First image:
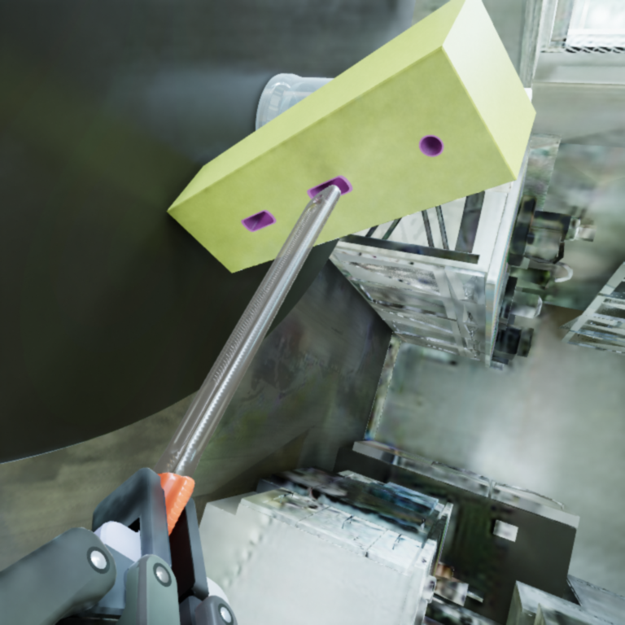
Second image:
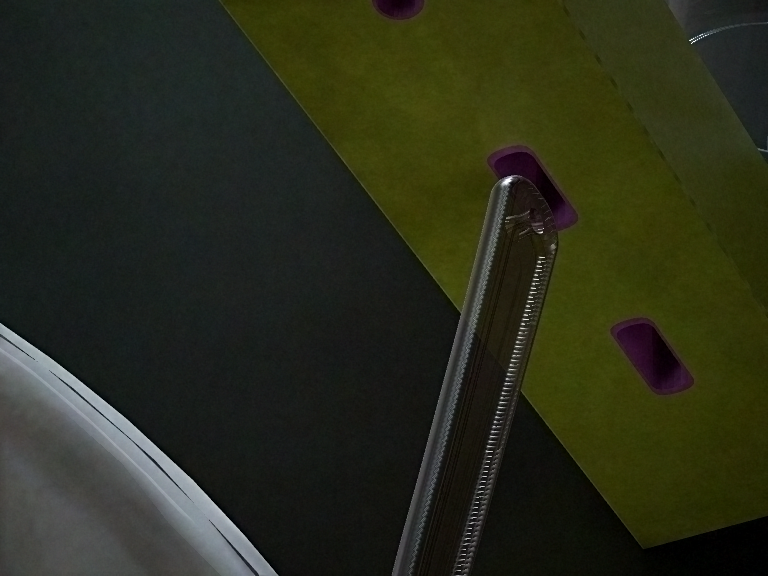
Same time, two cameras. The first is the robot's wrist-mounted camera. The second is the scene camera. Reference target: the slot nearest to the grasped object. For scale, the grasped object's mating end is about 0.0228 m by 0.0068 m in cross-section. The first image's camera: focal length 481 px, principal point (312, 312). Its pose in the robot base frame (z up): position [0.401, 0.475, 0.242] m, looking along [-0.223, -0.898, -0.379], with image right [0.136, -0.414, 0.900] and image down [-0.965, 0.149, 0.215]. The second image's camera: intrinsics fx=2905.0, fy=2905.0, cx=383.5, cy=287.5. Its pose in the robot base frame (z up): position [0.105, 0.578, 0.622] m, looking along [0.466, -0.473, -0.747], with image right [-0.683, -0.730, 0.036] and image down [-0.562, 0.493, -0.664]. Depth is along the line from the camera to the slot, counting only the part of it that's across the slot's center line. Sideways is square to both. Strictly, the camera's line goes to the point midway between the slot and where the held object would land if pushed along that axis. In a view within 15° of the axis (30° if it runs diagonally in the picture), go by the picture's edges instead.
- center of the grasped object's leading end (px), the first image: (328, 192)
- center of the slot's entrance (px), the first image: (329, 190)
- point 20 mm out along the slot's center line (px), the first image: (315, 214)
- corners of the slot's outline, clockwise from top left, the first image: (308, 191), (340, 176), (351, 189), (318, 203)
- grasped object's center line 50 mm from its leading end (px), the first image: (296, 247)
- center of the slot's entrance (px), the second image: (533, 189)
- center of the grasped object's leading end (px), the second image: (531, 195)
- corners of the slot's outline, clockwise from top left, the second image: (489, 160), (527, 148), (576, 218), (539, 230)
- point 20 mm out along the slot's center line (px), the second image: (530, 253)
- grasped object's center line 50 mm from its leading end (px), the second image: (492, 340)
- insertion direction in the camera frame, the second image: [0.06, -0.74, 0.66]
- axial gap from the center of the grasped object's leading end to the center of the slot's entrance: 2 mm
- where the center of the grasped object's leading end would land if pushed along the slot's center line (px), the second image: (531, 188)
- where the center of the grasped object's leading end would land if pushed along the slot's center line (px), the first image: (329, 189)
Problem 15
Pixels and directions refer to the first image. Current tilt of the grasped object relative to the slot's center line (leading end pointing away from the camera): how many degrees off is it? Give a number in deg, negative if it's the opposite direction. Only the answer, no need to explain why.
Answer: 10
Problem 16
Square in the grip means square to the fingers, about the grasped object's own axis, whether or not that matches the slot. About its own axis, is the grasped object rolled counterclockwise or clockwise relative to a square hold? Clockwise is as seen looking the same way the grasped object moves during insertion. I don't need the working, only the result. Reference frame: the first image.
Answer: counterclockwise
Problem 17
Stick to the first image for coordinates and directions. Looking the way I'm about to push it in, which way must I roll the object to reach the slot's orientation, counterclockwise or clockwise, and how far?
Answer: Clockwise, 4°.
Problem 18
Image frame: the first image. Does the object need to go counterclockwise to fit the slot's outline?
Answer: No
